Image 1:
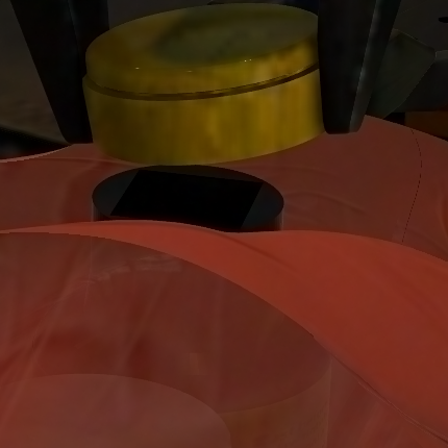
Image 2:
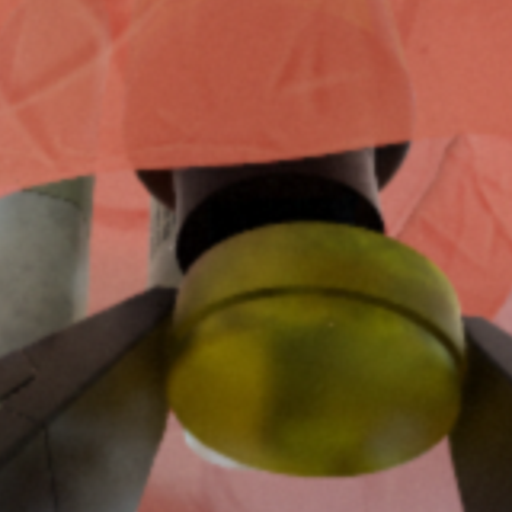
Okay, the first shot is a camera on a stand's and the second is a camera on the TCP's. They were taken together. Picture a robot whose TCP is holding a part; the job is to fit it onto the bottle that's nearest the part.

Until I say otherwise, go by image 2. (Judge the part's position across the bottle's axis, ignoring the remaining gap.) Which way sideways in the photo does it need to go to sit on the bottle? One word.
left
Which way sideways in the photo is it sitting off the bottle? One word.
right
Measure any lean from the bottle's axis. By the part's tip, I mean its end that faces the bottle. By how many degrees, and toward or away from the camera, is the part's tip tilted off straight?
2 degrees, away from the camera.
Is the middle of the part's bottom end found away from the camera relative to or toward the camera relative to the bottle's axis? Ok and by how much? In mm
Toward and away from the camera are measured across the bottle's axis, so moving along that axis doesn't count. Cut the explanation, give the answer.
Away, 1 mm
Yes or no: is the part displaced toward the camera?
No
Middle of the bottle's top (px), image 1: (188, 198)
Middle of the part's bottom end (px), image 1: (215, 124)
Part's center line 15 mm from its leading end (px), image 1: (205, 34)
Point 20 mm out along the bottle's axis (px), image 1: (193, 81)
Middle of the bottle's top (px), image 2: (281, 249)
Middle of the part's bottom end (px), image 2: (318, 321)
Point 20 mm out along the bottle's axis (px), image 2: (293, 361)
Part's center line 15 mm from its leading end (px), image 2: (311, 412)
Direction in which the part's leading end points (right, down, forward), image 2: [0.02, -0.76, 0.65]
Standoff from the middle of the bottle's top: 13 mm
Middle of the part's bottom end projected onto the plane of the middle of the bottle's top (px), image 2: (308, 249)
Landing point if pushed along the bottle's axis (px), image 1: (212, 201)
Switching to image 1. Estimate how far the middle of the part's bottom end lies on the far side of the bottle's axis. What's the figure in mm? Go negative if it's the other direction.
-1
